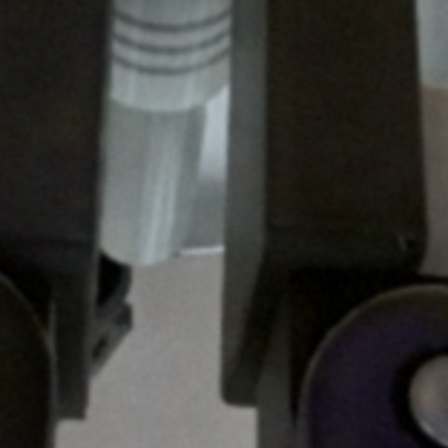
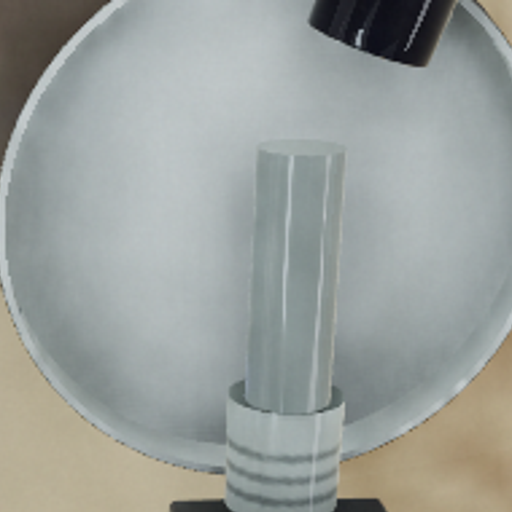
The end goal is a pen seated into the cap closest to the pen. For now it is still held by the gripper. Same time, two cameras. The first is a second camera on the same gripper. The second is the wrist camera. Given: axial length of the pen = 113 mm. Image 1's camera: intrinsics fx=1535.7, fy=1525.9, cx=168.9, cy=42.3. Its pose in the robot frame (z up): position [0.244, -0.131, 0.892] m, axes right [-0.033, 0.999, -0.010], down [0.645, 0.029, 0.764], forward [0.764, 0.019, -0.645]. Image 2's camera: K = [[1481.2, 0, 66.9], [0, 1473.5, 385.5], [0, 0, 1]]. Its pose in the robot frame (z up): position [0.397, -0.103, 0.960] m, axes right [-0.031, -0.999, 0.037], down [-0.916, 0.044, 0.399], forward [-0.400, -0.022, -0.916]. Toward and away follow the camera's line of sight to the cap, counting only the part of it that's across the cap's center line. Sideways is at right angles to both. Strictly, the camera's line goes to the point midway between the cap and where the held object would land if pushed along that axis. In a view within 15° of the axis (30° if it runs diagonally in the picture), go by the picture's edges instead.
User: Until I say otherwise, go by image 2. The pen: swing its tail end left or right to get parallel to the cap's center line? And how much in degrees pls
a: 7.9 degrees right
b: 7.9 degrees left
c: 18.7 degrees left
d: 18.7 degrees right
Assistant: c
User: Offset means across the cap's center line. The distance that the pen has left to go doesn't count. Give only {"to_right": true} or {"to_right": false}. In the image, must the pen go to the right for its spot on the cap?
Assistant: {"to_right": true}
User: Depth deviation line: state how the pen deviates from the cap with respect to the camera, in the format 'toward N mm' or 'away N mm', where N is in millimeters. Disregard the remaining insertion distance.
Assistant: toward 2.3 mm
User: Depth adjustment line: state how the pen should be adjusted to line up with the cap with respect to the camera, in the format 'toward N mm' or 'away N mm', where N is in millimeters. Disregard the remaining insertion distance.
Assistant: away 2.3 mm
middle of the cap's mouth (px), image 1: [70, 262]
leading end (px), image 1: [139, 221]
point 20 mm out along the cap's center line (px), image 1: [148, 145]
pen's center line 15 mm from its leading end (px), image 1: [149, 130]
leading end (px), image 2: [301, 147]
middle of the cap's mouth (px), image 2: [366, 45]
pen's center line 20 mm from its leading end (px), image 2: [290, 336]
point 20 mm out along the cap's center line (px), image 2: [290, 229]
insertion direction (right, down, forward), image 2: [0.32, -0.87, -0.38]
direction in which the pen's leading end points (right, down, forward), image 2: [0.00, -0.94, -0.34]
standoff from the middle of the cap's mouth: 11.2 mm
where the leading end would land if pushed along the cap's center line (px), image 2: [345, 40]
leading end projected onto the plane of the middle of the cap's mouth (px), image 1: [96, 282]
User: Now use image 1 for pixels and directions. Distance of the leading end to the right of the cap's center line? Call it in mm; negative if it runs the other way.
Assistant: 3.1
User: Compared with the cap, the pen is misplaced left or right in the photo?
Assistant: Right
